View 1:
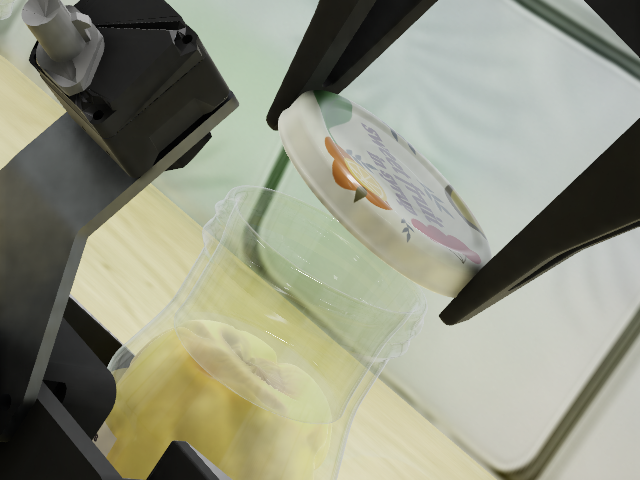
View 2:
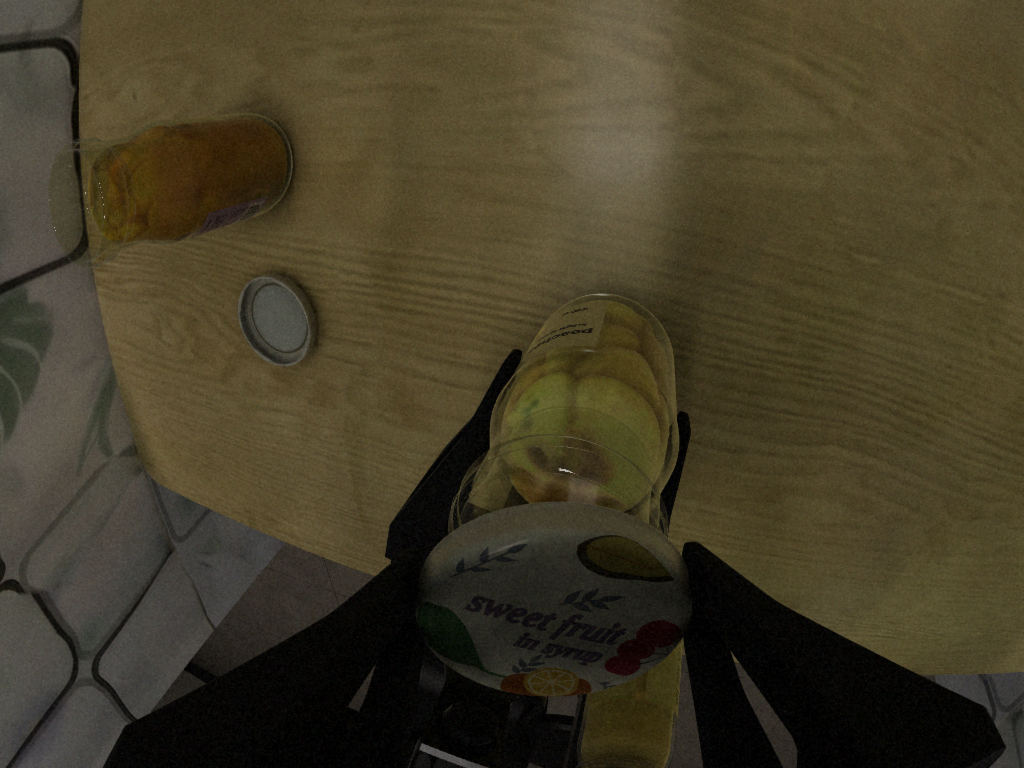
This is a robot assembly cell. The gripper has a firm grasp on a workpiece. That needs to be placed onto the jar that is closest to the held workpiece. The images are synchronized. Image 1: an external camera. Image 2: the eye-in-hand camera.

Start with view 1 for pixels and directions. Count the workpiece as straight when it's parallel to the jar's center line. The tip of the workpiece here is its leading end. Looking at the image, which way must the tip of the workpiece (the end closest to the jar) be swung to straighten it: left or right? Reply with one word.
right

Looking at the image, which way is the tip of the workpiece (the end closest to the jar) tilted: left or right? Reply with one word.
left

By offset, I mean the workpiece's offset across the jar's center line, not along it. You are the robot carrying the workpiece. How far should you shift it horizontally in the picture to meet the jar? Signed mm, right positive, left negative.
-3.5 mm

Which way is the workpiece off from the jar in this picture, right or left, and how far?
Right, 3.5 mm

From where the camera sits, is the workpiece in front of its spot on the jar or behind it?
in front

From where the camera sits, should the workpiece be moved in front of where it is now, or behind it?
behind

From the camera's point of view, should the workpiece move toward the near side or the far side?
Toward the far side.

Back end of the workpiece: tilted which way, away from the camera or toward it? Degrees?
Toward the camera, 3°

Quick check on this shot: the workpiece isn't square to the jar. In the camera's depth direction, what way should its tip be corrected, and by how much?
Toward the camera, 3°

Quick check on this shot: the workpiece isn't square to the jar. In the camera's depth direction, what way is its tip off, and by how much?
Away from the camera, 3°
